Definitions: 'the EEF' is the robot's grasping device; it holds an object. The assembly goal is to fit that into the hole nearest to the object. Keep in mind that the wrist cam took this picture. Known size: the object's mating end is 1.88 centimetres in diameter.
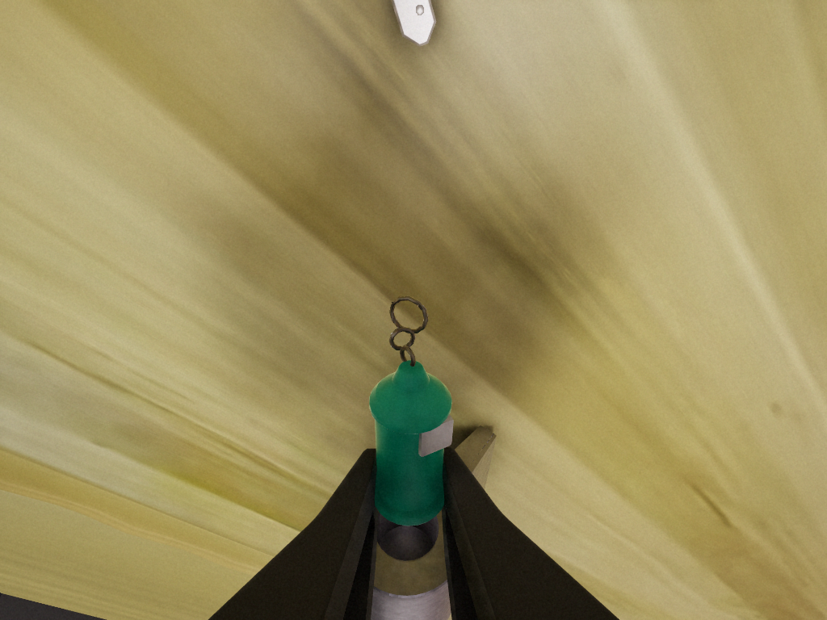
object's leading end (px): [409, 491]
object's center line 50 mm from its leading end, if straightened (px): [414, 339]
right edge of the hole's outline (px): [438, 526]
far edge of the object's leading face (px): [410, 460]
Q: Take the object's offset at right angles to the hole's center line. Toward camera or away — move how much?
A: 8.9 mm away from the camera.
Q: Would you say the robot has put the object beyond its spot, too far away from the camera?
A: No
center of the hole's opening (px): [406, 525]
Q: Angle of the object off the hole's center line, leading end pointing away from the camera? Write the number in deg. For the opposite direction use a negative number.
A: -5.8
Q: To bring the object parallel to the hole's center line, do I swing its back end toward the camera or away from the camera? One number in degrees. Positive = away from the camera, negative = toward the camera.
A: -5.8
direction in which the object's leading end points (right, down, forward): [-0.01, 0.87, 0.49]
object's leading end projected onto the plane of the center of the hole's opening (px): [407, 555]
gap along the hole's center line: 35.2 mm
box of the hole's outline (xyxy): [374, 495, 438, 561]
